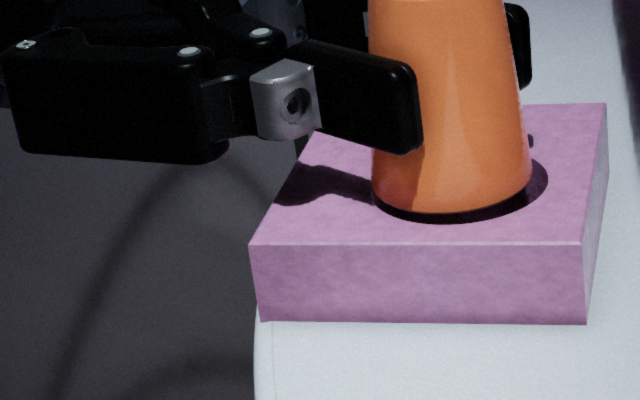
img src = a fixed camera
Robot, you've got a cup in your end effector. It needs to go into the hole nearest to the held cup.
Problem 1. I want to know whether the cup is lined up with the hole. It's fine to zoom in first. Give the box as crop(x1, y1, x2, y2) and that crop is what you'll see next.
crop(250, 0, 640, 390)
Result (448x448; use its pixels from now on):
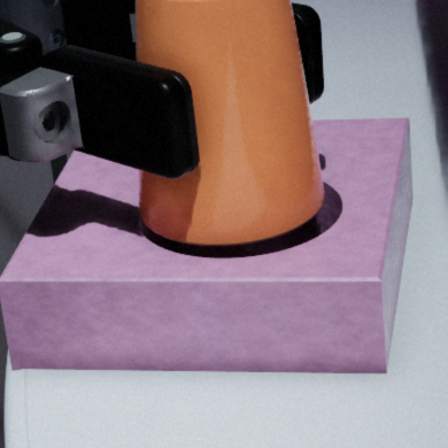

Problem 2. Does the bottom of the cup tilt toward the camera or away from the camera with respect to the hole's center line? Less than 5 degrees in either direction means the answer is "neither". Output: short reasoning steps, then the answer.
Bottom at (231, 203)
30 mm back along its center line: (219, 75)
If it were straight, that would be at (219, 74)
The difference has a component of 1.3 px toward the camera
At about 1.69 px/mm, that's 1.3 / 1.69 = 0.8 mm
Its rear end leans asin(0.8 / 30) = 2° that way, so its bottom points away from the camera
So: neither

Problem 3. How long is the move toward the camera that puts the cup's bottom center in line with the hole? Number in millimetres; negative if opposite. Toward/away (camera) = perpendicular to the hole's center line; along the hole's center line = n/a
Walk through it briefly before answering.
Bottom at (231, 203), hole at (239, 211)
Gap along the axis ≈ 1.3 mm
Pushed straight in, it lands at (232, 208)
Its miss has a component of 3.6 px away from the camera
Scale that way ≈ 1.96 px/mm
Offset = 3.6 / 1.96 = 1.8 mm
So: 1.8
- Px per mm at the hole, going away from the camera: 2.0
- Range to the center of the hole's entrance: 37.4 cm
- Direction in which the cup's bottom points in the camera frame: [0.13, 0.88, 0.45]
